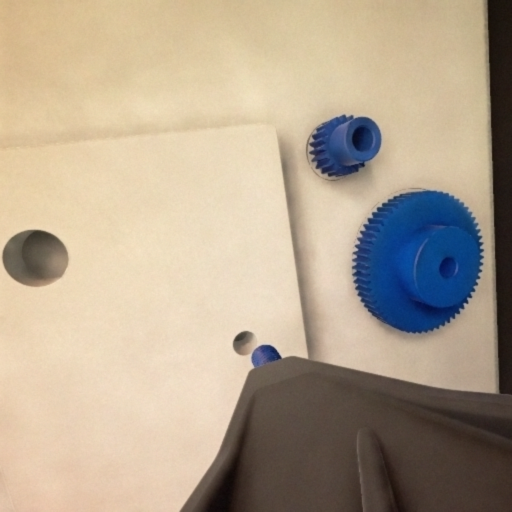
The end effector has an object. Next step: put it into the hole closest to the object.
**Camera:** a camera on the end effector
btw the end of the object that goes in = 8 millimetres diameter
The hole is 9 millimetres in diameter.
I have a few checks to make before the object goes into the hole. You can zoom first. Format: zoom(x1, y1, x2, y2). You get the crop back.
zoom(190, 290, 300, 400)
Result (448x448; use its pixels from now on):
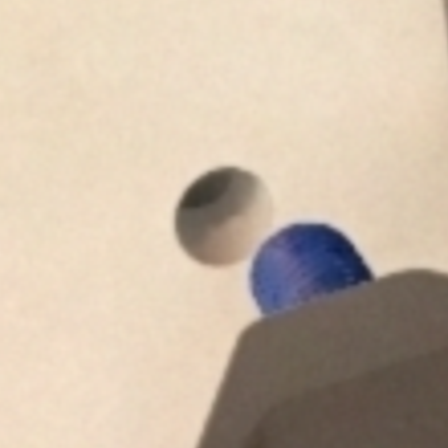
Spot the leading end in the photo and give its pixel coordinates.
(303, 270)
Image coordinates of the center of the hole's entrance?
(226, 217)
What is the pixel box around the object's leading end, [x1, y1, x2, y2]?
[249, 218, 356, 322]
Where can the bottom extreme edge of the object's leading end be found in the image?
(302, 323)
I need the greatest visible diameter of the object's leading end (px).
112 px
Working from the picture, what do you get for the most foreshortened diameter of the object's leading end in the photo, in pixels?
98 px
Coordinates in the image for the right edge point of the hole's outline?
(275, 212)
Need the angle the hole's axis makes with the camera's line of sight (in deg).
27 degrees
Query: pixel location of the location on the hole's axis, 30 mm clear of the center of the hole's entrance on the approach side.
(338, 389)
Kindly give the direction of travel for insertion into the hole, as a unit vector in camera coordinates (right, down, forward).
[-0.28, -0.13, 0.95]
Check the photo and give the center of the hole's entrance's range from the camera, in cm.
12.4 cm
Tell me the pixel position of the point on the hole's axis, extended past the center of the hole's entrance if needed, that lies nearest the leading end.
(302, 333)
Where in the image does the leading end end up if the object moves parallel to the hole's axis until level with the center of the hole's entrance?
(226, 165)
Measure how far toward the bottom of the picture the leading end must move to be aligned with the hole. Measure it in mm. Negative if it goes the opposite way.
4.8
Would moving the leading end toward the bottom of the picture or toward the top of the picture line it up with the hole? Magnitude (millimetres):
down, 4.8 mm
